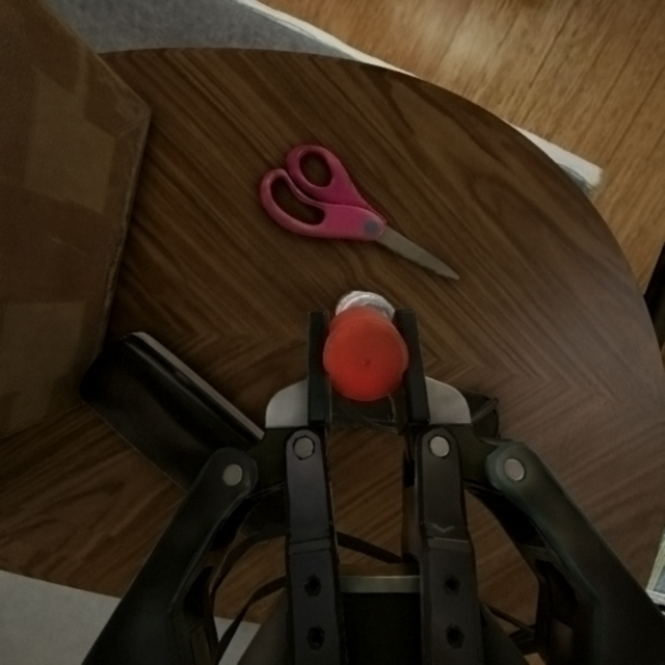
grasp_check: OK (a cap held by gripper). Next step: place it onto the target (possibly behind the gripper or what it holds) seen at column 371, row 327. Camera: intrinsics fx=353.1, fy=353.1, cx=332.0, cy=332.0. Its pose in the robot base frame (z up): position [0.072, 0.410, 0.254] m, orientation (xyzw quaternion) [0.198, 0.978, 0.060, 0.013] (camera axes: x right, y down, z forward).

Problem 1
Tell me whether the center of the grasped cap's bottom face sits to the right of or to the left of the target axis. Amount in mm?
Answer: left, 4.3 mm

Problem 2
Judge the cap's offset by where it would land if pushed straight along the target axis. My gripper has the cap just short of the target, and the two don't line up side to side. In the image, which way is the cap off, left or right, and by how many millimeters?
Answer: Left, 4.3 mm

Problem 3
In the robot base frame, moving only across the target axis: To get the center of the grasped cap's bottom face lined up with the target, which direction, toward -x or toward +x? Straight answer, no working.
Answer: -x

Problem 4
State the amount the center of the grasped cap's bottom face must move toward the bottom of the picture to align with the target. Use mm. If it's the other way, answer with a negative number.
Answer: -4.6

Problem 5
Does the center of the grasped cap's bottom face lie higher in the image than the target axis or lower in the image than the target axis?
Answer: lower

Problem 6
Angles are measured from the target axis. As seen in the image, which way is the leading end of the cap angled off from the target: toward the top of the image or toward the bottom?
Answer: top

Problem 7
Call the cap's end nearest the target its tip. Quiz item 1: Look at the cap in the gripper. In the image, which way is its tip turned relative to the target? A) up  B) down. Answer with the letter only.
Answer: A

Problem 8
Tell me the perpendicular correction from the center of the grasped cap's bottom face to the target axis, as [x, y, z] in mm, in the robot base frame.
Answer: [-5.7, -2.6, 0.0]

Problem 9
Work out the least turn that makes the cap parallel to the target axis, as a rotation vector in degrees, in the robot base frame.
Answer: [5, -3, 0]

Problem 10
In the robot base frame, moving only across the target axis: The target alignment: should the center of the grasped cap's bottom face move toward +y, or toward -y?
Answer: -y
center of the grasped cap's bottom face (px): (360, 340)
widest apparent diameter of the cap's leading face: 71 px
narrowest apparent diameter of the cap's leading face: 68 px
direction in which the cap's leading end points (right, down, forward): [0.01, -0.22, 0.97]
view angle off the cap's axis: 14.7 degrees
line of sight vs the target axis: 8.7 degrees
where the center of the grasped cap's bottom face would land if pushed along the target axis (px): (359, 339)
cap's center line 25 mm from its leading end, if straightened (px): (366, 352)
